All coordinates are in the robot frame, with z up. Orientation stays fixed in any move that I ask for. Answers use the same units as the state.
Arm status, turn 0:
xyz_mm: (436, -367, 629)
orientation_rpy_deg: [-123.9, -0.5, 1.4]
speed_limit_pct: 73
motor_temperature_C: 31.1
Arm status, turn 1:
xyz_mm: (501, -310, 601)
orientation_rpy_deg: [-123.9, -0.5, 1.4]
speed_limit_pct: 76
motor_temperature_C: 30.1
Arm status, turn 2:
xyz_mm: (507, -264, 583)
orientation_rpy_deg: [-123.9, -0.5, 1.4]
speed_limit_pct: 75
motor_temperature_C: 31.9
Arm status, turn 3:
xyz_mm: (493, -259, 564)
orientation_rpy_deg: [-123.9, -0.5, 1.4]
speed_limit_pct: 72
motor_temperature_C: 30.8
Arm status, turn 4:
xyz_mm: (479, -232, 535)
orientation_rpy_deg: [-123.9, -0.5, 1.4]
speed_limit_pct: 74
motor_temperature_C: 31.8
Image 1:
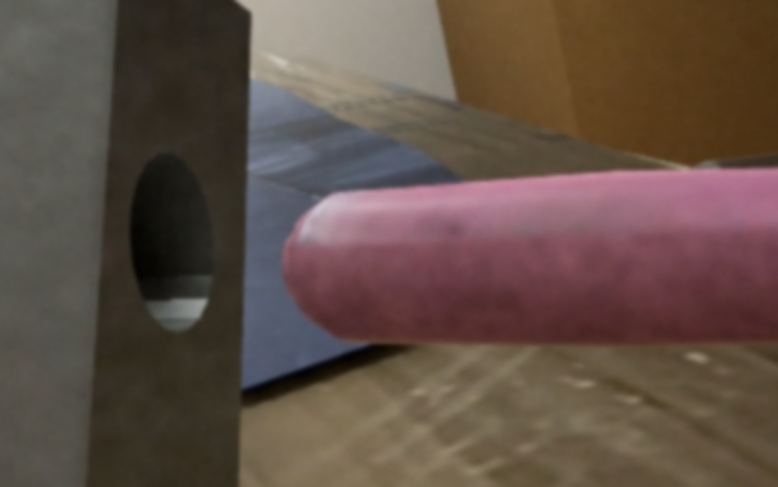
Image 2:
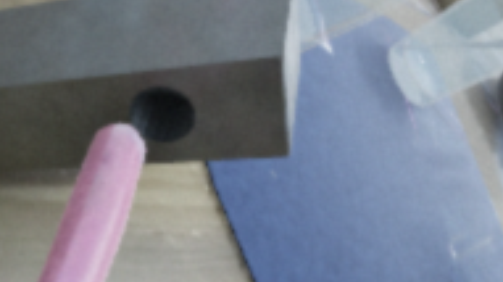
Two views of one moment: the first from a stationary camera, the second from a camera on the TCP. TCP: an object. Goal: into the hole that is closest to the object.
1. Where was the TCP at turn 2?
(507, -264, 583)
